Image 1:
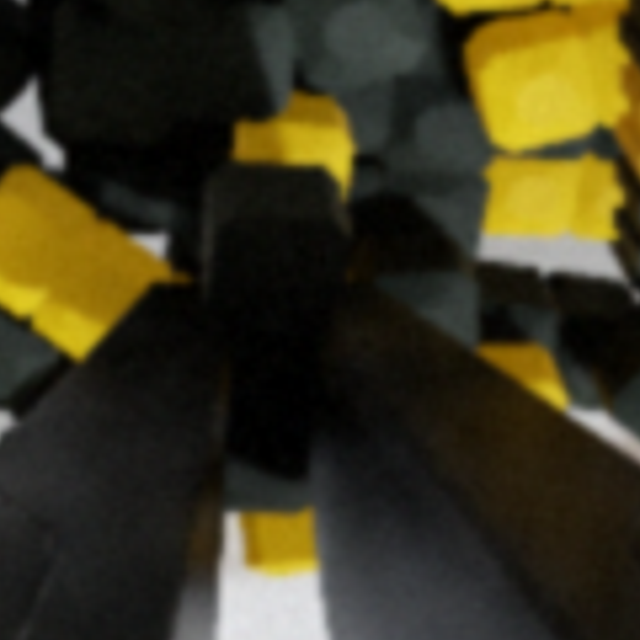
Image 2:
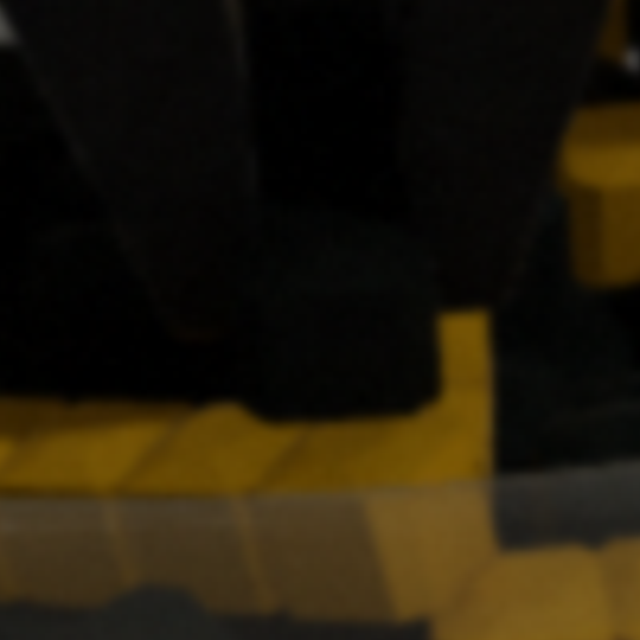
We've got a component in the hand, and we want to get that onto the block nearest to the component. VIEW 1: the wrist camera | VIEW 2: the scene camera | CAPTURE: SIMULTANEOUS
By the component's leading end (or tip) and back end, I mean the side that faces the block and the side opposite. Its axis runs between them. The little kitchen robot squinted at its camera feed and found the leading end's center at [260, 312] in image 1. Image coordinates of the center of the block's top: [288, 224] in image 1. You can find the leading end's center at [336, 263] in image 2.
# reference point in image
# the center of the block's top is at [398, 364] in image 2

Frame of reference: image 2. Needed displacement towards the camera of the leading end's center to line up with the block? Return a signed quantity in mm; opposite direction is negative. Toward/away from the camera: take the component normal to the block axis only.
-3
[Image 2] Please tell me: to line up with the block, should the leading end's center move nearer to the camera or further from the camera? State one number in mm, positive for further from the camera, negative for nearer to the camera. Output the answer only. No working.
3
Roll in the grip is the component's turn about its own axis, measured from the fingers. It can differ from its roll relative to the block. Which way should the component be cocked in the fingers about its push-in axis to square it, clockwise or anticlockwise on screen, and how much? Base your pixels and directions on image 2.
anticlockwise, 2°
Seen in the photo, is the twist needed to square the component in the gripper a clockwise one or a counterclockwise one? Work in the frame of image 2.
It's a counterclockwise twist.
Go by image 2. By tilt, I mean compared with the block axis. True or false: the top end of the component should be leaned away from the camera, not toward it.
True
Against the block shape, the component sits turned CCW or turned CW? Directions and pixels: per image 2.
CCW
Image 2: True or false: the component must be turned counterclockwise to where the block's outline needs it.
False
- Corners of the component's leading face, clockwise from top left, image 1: [209, 159], [343, 164], [306, 450], [184, 446]
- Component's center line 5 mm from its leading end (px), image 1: [266, 359]
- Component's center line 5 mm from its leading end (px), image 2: [328, 167]
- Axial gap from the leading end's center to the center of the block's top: 7 mm
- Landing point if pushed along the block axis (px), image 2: [345, 402]
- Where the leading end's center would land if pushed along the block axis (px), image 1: [251, 258]
